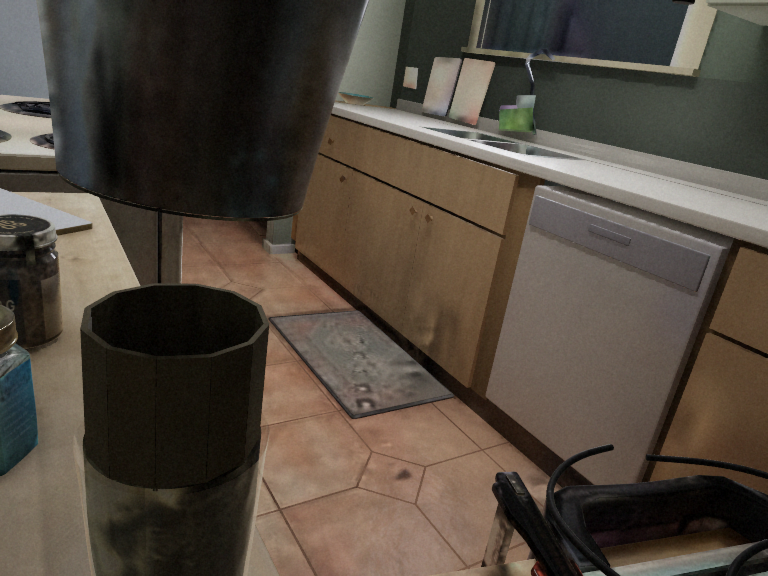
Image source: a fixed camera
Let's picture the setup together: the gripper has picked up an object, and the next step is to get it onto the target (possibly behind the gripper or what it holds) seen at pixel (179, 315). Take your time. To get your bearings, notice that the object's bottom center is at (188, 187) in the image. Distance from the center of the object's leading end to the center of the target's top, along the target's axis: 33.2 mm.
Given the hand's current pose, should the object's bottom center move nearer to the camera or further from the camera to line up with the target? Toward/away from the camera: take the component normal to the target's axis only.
further
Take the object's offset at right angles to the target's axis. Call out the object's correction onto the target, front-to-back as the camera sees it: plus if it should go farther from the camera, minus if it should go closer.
+6.1 mm
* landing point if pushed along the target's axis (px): (184, 327)
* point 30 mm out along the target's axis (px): (182, 194)
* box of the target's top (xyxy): [80, 282, 268, 359]
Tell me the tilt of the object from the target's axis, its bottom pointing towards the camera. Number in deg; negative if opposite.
1
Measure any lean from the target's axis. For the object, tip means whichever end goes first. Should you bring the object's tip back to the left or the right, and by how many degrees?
The right, 4°
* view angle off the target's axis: 64 degrees
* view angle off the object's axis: 77 degrees
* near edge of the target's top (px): (177, 360)
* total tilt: 4 degrees
